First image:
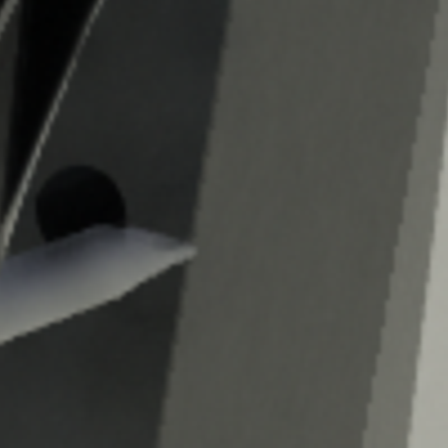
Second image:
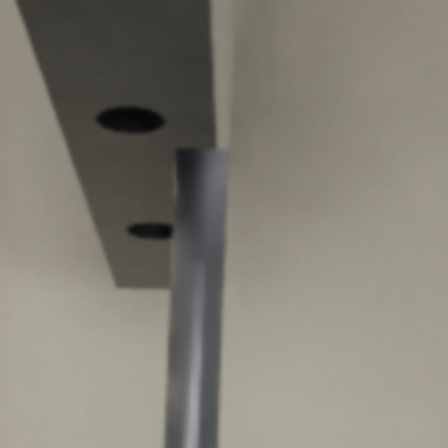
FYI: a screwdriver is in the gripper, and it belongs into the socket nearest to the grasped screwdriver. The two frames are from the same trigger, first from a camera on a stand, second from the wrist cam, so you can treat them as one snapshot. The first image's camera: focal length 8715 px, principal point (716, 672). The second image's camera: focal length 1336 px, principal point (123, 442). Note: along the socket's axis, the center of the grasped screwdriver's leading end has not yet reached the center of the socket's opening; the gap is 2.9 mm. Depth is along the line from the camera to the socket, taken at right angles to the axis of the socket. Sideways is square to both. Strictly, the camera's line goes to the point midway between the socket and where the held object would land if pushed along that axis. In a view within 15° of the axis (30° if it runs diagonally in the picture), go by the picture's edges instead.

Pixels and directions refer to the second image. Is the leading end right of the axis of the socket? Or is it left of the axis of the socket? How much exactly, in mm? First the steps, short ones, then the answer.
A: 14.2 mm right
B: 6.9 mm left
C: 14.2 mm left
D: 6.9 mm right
Leading end at (201, 150), socket at (130, 120)
Gap along the axis ≈ 2.9 mm
Pushed straight in, it lands at (203, 121)
Its miss has a component of 72.3 px right
Scale that way ≈ 10.44 px/mm
Offset = 72.3 / 10.44 = 6.9 mm
So: D

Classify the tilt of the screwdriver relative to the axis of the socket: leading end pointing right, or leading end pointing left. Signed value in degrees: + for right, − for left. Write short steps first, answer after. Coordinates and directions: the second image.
Leading end at (201, 150)
20 mm back along its center line: (194, 355)
If it were straight, that would be at (193, 356)
The difference has a component of 0.7 px right
At about 10.76 px/mm, that's 0.7 / 10.76 = 0.1 mm
Its tail end leans asin(0.1 / 20) = 0° that way
So: 0

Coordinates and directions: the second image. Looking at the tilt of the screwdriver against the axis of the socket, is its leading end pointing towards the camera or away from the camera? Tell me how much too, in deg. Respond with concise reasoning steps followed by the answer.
If it were straight, the screwdriver would be seen about 70° from end-on
It's seen about 68° from end-on
Its tail end leans 70 - 68 = 2° towards the camera, so its leading end points away from the camera
So: away, 2 deg
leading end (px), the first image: (160, 241)
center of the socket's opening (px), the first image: (80, 212)
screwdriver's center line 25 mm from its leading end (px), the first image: (41, 285)
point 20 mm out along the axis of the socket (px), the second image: (120, 323)
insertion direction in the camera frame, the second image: [0.05, -0.99, 0.14]
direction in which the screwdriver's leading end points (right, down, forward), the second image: [0.04, -0.99, 0.16]
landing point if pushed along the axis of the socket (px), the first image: (174, 235)

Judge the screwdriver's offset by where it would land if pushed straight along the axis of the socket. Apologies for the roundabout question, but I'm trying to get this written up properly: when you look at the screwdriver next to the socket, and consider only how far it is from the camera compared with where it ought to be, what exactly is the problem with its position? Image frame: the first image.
It's too close to the camera

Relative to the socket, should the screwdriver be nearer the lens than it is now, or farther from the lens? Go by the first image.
Farther
